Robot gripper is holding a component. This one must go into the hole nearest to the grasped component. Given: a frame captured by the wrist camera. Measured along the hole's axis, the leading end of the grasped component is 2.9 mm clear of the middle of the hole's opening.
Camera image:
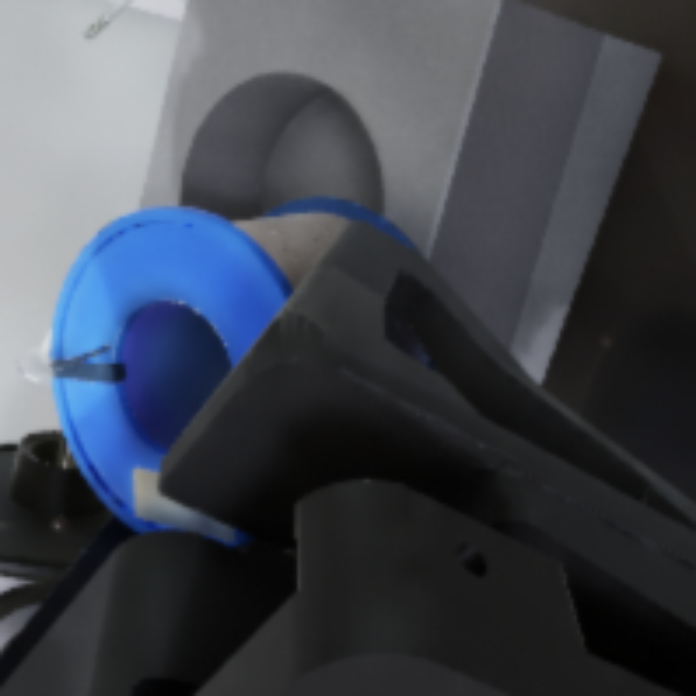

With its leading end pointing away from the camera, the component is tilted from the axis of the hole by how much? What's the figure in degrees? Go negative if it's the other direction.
3
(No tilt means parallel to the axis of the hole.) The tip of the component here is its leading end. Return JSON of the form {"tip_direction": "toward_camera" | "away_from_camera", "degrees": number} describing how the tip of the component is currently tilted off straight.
{"tip_direction": "away_from_camera", "degrees": 3}
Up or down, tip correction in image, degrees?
Down 5°
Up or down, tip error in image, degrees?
Up 5°
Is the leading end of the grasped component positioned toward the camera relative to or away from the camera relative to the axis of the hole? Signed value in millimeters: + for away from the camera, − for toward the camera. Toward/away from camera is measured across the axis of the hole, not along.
-13.1
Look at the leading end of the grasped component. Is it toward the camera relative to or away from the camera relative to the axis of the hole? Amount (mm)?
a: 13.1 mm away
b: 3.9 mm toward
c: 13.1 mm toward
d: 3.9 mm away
c
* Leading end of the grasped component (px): (328, 330)
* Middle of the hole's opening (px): (274, 203)
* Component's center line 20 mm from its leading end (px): (260, 351)
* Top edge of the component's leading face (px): (314, 196)
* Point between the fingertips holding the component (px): (299, 344)
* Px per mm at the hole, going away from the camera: 4.2
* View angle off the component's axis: 34°
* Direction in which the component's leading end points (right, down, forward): [0.55, -0.05, 0.83]
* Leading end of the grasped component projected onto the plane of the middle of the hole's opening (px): (338, 329)
